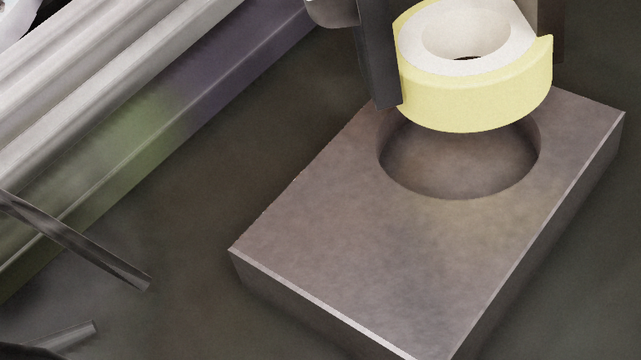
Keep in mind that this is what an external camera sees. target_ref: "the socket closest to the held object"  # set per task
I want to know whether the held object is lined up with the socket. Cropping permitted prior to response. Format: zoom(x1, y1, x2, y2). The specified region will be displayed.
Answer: zoom(290, 0, 640, 350)
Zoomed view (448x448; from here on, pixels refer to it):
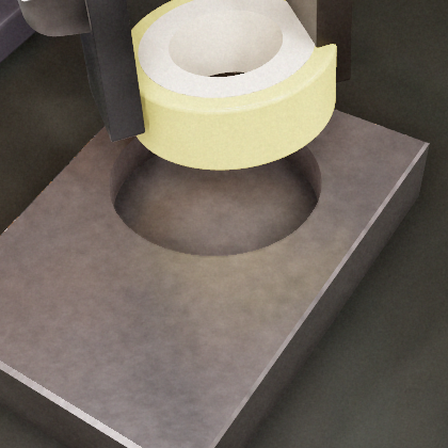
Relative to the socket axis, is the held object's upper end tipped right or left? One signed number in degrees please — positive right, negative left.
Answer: -4.4
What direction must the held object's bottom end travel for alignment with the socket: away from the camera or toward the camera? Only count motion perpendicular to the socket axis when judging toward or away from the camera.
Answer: toward
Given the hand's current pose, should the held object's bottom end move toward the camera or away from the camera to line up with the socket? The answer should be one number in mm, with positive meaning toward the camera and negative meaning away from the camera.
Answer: +9.7
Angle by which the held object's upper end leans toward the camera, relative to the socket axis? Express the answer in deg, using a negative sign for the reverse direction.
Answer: -1.3
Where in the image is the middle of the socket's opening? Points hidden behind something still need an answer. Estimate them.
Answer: (212, 179)
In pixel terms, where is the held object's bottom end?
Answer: (229, 104)
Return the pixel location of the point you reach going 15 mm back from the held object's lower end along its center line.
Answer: (222, 49)
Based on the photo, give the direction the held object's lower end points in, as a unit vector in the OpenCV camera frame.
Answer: [0.23, 0.65, 0.73]
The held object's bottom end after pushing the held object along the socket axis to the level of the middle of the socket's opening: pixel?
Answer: (230, 146)
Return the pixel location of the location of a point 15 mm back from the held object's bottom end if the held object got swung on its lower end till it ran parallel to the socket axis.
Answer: (228, 49)
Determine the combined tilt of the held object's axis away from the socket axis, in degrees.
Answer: 4.6°
